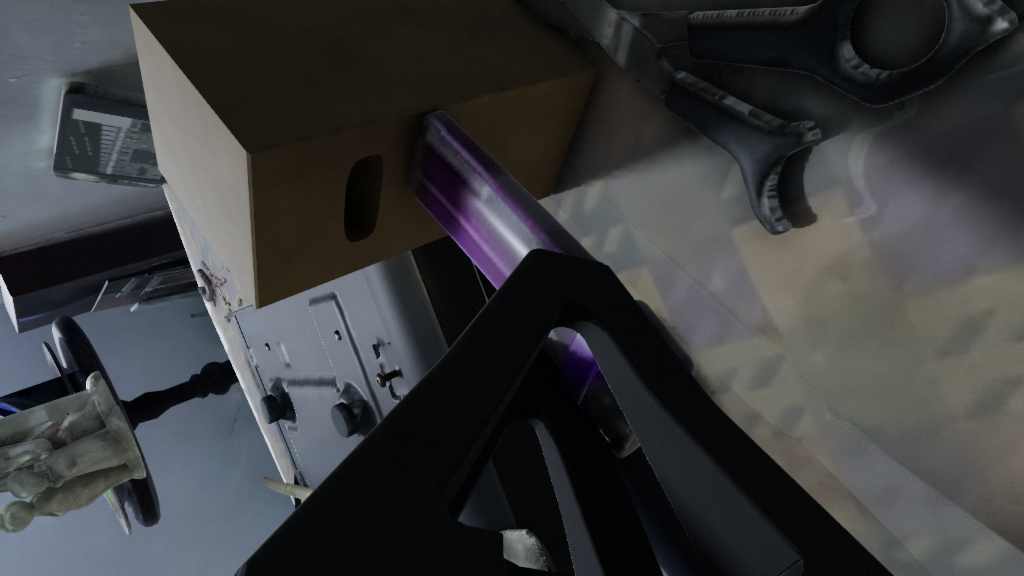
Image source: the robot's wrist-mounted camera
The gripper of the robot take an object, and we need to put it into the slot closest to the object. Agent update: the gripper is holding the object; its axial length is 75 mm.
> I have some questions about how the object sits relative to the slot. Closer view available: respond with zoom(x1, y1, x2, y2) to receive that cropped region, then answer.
zoom(270, 10, 640, 380)
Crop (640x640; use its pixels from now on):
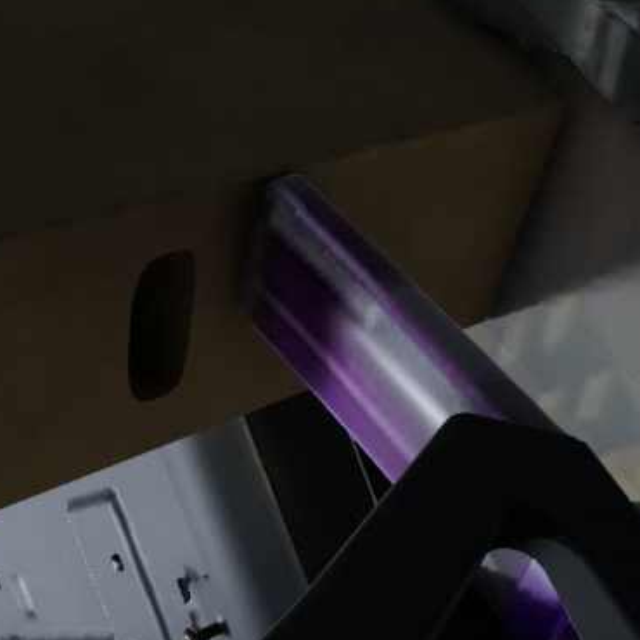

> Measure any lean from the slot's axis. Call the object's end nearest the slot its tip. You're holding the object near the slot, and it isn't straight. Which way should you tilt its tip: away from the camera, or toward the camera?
toward

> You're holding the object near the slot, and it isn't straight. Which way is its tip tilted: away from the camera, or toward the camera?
away

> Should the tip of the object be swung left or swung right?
It should be swung left.

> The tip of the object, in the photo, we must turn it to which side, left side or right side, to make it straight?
left

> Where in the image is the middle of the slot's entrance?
x=160, y=331

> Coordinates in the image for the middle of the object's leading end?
x=270, y=251

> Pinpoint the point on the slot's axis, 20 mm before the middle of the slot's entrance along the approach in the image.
x=250, y=433

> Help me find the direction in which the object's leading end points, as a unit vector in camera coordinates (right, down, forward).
[-0.59, -0.67, 0.45]

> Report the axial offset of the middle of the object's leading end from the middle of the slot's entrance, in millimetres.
1.6 mm

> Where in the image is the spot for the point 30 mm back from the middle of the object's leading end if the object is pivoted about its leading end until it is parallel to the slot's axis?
x=418, y=402

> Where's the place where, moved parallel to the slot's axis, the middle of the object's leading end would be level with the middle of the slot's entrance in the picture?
x=263, y=244
